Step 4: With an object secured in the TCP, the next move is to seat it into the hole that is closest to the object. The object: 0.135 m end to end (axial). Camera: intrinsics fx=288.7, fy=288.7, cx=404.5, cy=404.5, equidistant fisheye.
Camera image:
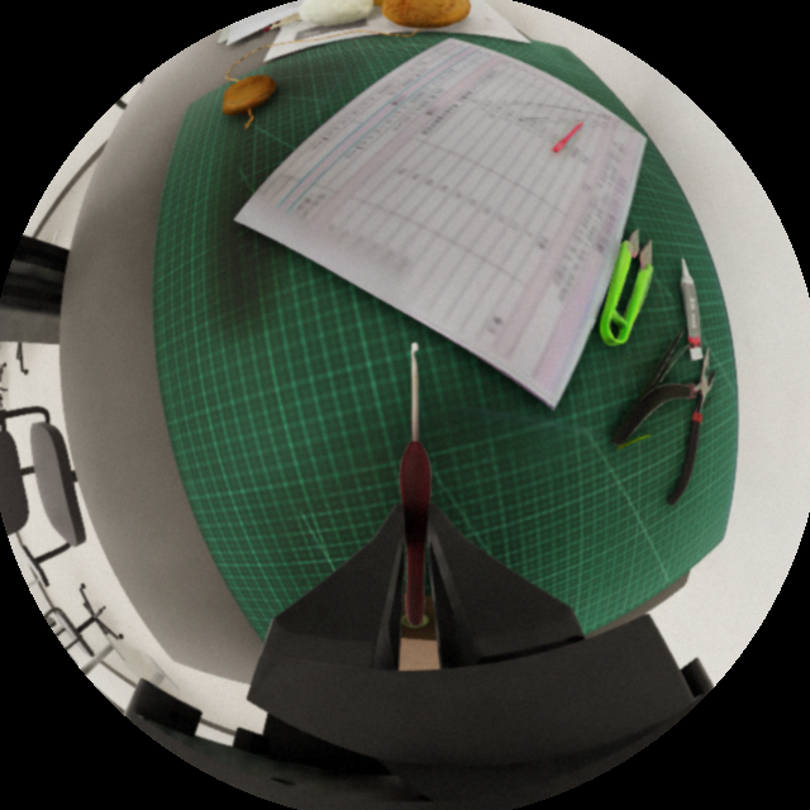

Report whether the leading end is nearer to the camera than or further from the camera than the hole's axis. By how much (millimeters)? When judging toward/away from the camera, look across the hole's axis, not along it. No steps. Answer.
nearer, 5.4 mm
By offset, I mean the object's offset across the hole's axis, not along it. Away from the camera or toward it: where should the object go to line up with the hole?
Away from it
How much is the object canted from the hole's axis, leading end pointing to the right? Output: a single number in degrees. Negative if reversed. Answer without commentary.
0
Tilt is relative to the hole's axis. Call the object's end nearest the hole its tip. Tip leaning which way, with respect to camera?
Away from the camera.
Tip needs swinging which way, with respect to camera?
Toward the camera.
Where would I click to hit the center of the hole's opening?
[415, 619]
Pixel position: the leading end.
[415, 623]
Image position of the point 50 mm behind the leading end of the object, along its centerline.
[415, 552]
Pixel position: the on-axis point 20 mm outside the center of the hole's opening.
[415, 594]
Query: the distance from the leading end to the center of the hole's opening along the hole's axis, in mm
2.9 mm
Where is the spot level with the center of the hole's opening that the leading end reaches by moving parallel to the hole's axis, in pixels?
[415, 626]
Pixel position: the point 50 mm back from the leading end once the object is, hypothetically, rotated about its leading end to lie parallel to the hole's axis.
[416, 547]
